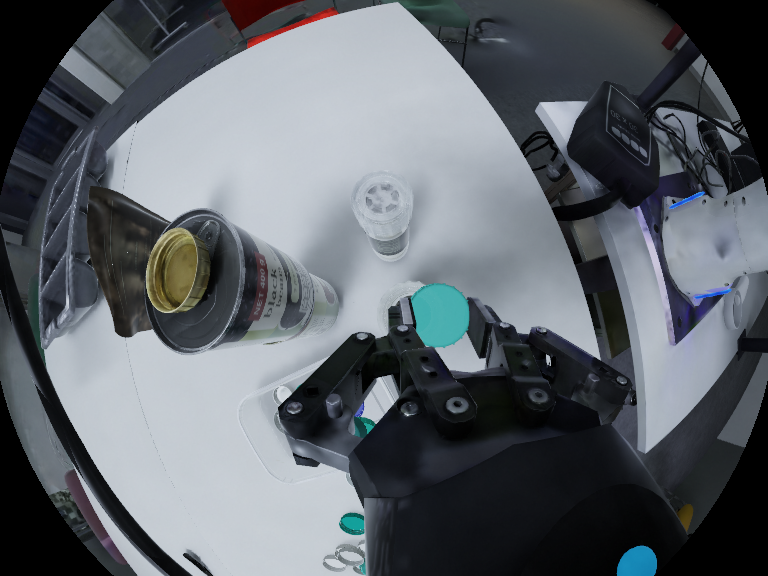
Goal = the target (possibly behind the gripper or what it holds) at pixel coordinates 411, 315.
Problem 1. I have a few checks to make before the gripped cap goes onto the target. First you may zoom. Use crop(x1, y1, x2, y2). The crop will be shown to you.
crop(360, 220, 540, 400)
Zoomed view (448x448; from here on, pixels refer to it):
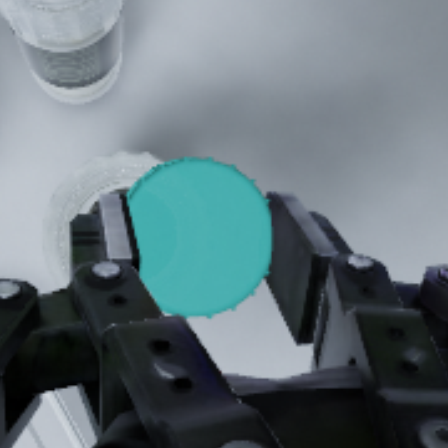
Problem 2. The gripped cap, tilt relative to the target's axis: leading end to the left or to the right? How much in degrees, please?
Left, 4 deg
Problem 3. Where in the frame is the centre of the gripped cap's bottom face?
(191, 237)
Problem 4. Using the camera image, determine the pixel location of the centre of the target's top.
(127, 236)
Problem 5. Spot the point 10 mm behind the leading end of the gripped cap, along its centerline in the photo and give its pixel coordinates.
(198, 237)
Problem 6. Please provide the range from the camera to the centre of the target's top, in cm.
18.3 cm
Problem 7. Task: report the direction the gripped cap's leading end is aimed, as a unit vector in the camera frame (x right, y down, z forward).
[0.02, 0.09, 1.00]
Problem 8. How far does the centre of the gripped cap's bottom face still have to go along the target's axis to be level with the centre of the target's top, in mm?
Can't tell exactly when looking along the axis: roughly 2 to 21 mm. A side view would help.
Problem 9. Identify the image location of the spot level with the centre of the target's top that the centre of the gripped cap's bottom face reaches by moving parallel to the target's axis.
(187, 238)
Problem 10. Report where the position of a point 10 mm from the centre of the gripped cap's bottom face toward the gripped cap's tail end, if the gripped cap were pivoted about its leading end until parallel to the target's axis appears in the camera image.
(196, 236)
